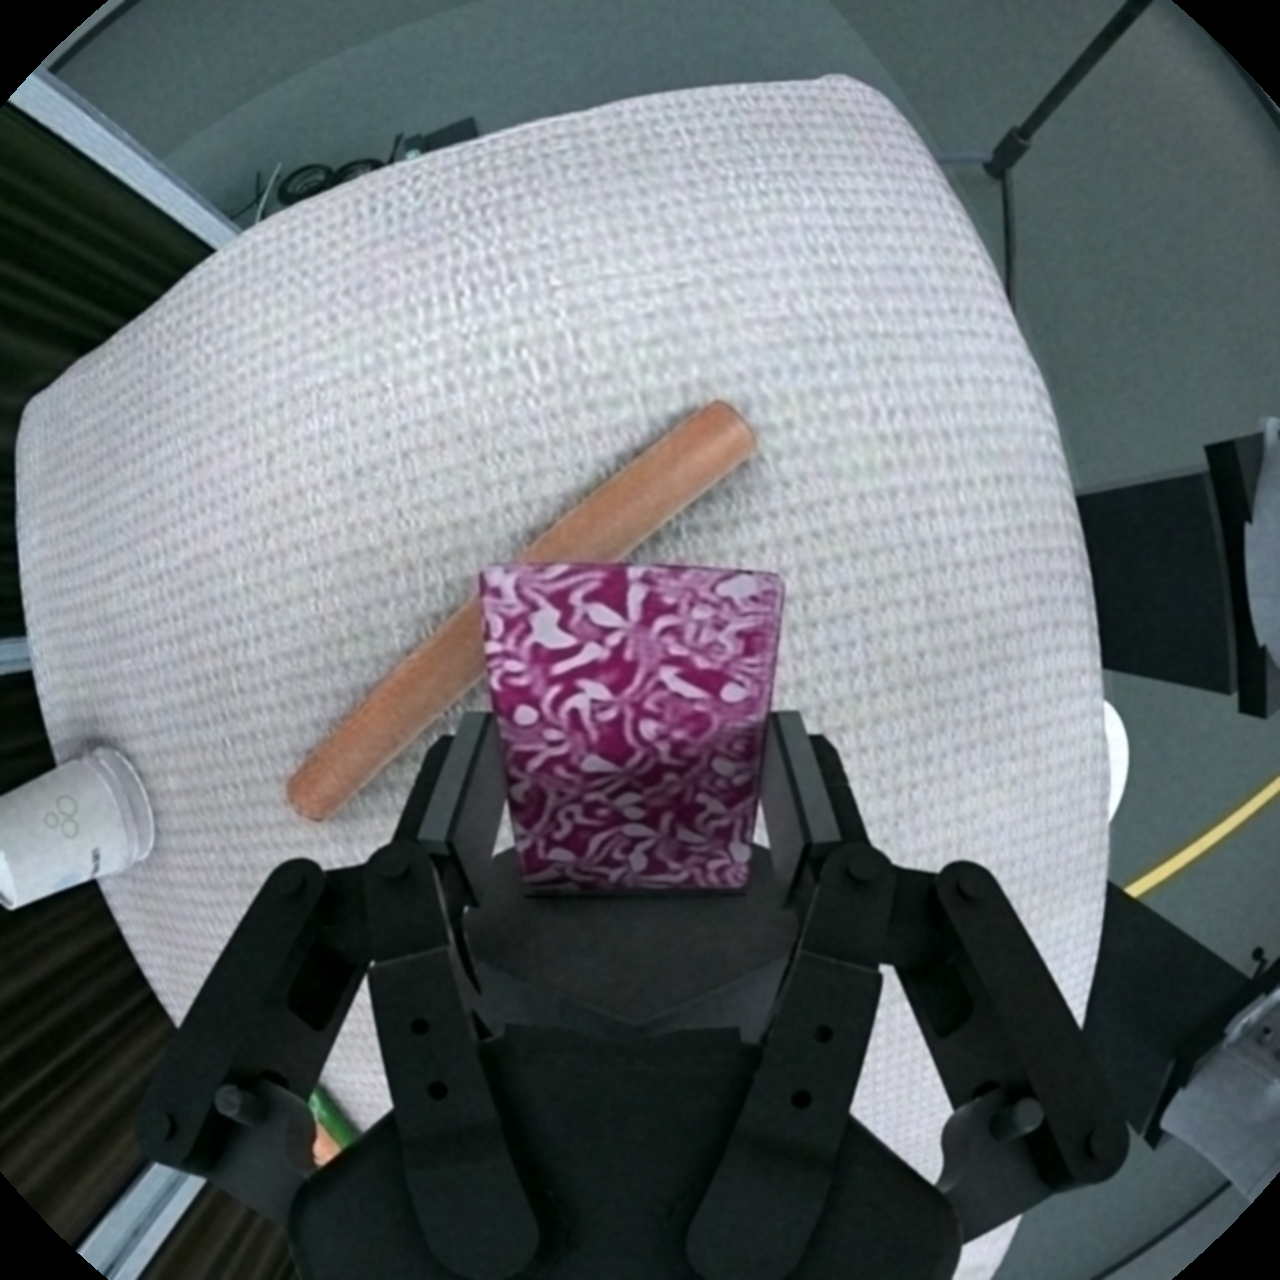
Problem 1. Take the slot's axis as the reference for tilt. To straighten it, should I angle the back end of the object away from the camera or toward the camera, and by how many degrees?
Away from the camera, 18 degrees

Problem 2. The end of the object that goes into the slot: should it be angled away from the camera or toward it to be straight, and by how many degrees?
Toward the camera, 18°
